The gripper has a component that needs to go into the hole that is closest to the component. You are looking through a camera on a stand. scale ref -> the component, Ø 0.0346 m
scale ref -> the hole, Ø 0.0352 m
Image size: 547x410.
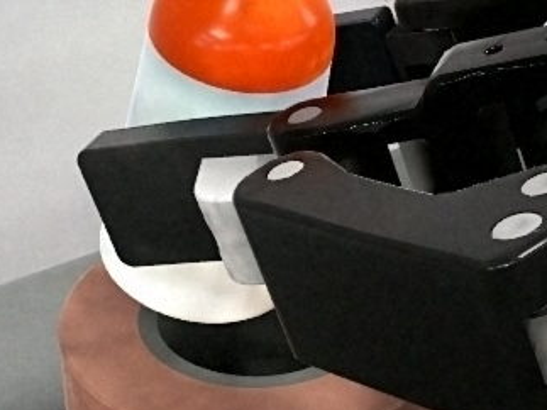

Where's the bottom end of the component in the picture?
(199, 259)

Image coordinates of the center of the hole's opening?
(258, 315)

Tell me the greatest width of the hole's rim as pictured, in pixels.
205 px

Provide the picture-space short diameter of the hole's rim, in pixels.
117 px

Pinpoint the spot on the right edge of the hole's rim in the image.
(361, 310)

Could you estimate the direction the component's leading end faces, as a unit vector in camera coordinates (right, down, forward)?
[-0.15, 0.73, 0.67]

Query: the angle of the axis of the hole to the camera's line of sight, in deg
55°

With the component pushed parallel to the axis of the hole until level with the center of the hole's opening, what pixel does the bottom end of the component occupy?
(201, 307)

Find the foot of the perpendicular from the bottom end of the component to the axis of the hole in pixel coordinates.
(257, 267)

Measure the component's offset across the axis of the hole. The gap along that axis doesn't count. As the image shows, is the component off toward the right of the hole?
No

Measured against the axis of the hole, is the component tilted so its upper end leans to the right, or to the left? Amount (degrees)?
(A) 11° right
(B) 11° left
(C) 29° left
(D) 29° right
A

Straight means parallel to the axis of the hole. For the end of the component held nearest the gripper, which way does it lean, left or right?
right

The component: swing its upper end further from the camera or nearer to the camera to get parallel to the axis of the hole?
further

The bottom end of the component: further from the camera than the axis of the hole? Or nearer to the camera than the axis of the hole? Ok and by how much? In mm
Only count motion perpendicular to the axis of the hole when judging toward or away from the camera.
further, 3 mm
